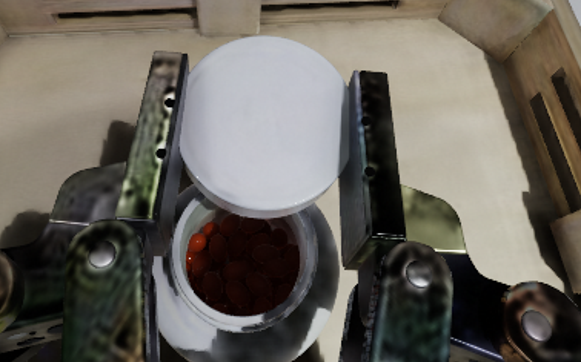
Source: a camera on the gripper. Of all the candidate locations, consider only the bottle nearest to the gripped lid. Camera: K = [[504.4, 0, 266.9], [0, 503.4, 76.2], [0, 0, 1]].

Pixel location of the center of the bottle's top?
[244, 244]
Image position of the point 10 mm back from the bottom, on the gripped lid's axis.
[265, 118]
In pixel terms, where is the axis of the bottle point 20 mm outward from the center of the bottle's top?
[245, 225]
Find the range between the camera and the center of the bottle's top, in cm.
12.9 cm
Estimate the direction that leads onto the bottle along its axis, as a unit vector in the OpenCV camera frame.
[-0.05, 0.48, 0.87]
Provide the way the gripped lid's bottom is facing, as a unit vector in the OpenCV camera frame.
[-0.07, 0.39, 0.92]
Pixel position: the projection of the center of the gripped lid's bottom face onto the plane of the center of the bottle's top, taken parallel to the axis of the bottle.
[260, 155]
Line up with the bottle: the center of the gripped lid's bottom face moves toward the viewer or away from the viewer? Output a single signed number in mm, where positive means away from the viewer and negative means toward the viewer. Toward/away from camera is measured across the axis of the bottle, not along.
-23.0
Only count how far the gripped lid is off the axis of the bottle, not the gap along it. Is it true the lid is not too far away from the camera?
No
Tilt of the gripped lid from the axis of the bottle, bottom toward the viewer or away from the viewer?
Away
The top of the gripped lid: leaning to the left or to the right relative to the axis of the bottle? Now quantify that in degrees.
1° right
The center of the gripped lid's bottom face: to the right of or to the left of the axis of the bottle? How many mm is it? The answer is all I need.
1.7 mm right
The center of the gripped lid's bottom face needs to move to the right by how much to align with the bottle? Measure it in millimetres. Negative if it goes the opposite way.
-1.7
